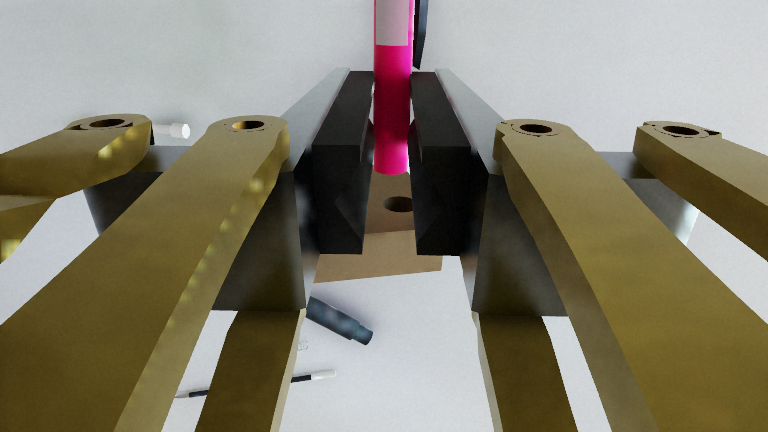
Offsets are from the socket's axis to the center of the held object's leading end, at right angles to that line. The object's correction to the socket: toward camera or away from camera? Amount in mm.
Away from camera, 6.3 mm.

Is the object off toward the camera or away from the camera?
toward the camera

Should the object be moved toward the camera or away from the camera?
away from the camera

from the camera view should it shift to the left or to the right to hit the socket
to the right
